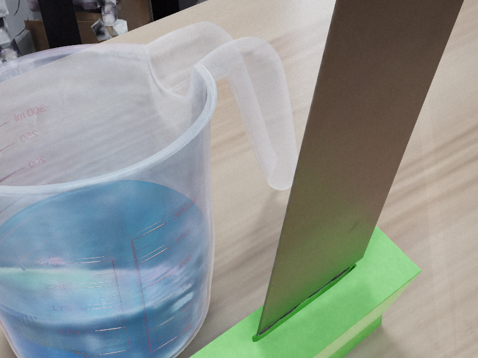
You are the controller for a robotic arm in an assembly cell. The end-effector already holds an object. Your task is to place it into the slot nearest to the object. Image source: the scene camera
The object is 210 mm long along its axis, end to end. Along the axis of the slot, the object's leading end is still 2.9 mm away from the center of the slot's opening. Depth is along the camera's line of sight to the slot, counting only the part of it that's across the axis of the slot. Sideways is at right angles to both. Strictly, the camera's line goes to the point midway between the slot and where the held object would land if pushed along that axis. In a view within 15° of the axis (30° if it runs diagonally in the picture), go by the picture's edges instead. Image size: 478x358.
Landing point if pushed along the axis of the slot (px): [307, 301]

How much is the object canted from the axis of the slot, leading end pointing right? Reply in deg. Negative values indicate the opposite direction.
10

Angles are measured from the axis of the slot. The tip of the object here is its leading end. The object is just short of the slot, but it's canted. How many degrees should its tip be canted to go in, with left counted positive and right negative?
+10°
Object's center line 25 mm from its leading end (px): [329, 242]
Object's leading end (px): [311, 296]
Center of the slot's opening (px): [306, 300]
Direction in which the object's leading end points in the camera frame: [-0.05, 0.64, 0.76]
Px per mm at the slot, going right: 3.5
